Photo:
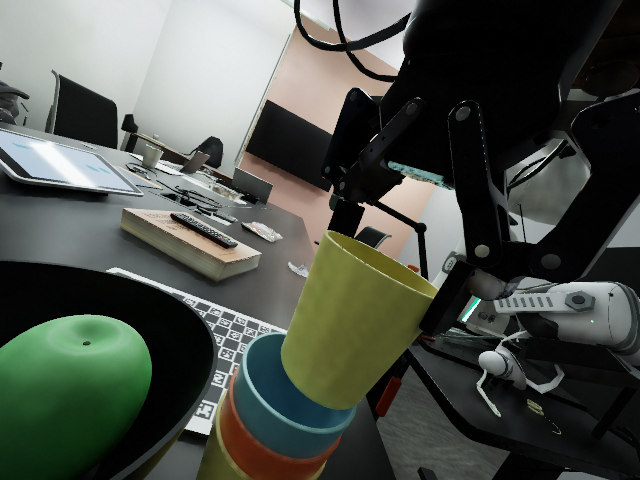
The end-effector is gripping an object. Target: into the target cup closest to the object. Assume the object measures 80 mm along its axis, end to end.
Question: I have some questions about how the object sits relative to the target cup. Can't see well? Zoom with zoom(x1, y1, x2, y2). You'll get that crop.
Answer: zoom(250, 190, 530, 470)
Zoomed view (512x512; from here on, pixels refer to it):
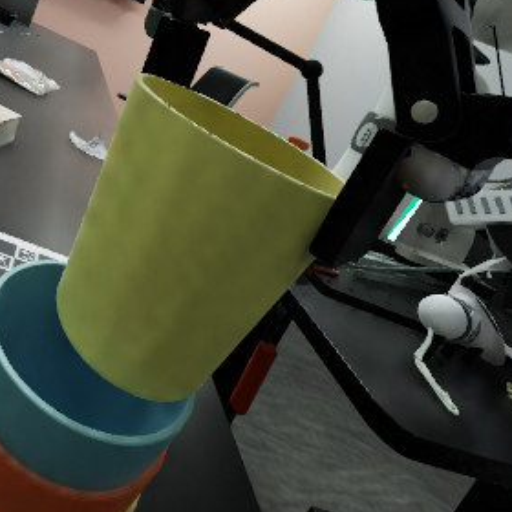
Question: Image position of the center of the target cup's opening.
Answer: (94, 332)
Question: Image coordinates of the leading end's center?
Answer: (129, 326)
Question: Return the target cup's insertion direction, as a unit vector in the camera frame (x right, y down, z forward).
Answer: [-0.43, 0.89, 0.13]
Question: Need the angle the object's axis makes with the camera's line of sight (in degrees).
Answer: 56°
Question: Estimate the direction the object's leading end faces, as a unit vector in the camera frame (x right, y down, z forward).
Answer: [-0.45, 0.87, 0.17]
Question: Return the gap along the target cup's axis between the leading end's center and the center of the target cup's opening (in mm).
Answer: 7 mm
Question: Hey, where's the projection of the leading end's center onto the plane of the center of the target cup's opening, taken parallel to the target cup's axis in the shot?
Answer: (121, 341)
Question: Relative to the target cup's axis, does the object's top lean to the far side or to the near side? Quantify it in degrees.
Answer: near side, 2°
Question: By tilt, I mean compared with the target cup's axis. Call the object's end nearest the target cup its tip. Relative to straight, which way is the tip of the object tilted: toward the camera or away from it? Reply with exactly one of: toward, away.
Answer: away
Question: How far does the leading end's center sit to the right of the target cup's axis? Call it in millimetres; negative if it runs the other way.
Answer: 10
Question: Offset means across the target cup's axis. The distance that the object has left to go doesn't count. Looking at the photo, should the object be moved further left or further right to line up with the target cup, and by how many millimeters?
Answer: Further left, 10 mm
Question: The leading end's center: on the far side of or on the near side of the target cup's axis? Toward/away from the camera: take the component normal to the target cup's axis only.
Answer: far side
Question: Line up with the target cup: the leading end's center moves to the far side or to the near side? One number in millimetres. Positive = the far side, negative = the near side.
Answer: -4
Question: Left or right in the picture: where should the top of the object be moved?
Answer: Left
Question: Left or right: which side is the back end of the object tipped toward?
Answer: Right
